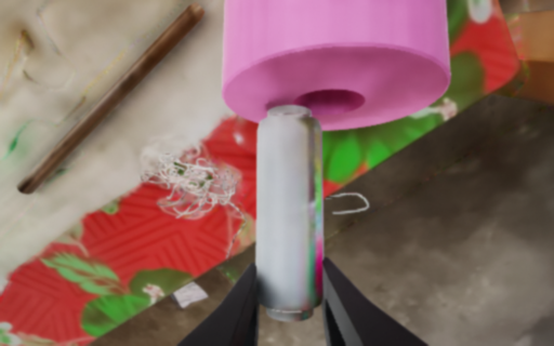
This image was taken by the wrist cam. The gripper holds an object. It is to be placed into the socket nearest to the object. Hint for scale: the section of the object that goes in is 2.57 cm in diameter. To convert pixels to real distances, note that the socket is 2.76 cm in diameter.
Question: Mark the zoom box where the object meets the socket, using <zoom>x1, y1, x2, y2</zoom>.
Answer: <zoom>120, 36, 430, 346</zoom>
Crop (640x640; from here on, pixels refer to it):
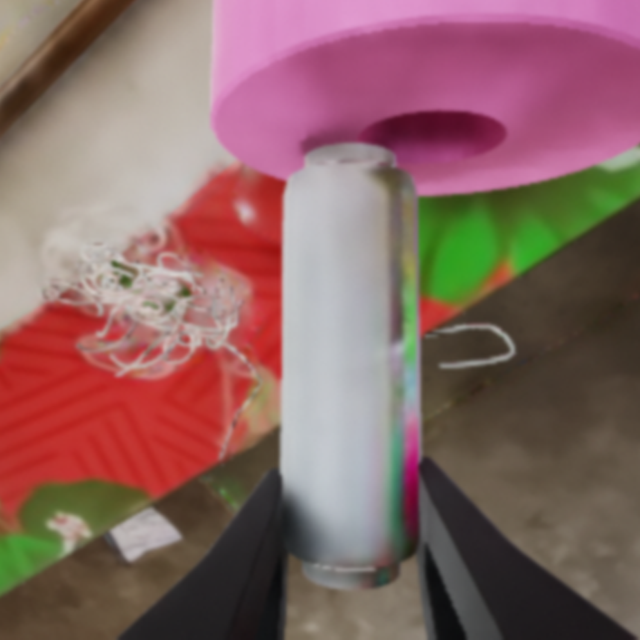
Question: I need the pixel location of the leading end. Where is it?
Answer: (350, 158)
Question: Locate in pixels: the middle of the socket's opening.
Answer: (430, 140)
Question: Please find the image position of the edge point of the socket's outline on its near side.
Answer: (435, 110)
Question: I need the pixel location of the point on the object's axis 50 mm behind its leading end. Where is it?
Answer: (351, 419)
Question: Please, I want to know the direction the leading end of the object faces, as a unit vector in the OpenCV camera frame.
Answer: [0.00, -0.99, 0.10]
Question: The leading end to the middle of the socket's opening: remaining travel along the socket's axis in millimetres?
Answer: 2 mm
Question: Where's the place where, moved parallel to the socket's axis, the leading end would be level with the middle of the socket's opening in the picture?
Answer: (350, 147)
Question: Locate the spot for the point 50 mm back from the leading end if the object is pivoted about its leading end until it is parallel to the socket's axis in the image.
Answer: (349, 419)
